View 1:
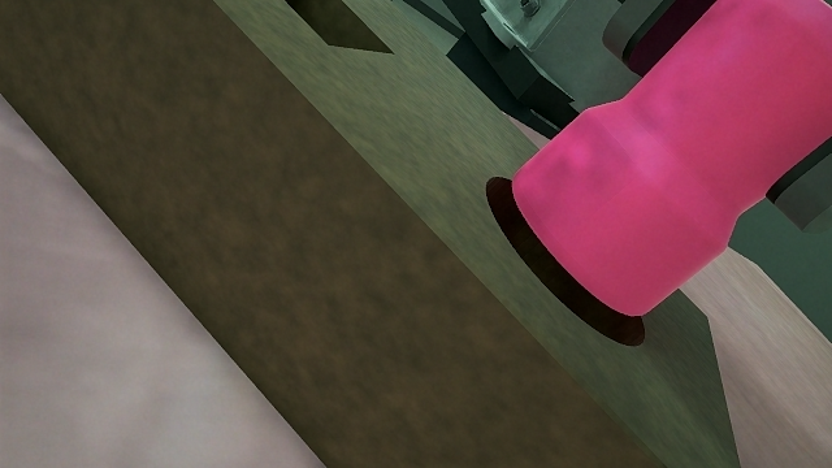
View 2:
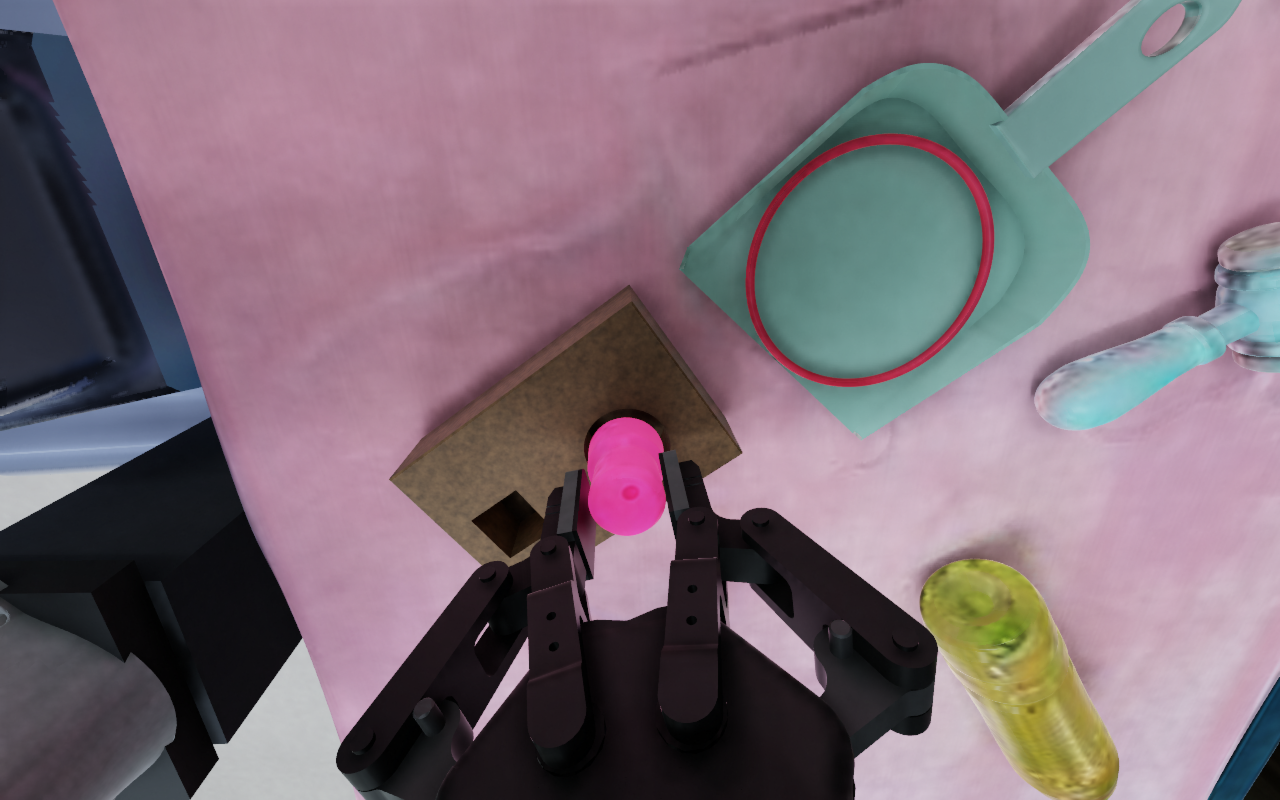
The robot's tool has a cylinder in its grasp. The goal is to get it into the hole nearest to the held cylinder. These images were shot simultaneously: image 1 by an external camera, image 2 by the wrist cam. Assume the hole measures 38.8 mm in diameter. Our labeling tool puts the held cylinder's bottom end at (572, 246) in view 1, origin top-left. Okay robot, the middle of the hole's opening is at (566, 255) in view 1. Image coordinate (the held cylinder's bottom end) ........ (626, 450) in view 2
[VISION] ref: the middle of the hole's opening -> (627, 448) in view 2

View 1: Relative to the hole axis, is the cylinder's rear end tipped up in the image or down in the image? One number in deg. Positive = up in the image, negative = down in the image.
-1
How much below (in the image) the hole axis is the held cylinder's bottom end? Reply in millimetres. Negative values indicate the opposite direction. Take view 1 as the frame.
0
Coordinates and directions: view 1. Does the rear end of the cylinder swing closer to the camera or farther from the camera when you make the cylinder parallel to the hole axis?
Closer
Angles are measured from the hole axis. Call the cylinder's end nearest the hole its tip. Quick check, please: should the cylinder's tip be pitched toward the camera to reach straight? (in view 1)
No
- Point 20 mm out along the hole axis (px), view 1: (655, 177)
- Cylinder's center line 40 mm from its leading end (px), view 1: (772, 76)
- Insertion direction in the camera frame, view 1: [-0.62, 0.65, 0.43]
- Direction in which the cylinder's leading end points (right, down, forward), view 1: [-0.65, 0.65, 0.39]
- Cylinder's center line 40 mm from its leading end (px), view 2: (626, 496)
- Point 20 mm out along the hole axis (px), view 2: (628, 471)
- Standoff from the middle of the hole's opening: 2 mm
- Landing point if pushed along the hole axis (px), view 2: (626, 448)
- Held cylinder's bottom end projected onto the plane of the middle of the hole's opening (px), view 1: (565, 252)
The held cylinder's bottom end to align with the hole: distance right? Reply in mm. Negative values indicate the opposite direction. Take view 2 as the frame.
+1
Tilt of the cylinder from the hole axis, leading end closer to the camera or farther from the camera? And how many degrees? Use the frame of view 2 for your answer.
Farther, 3°
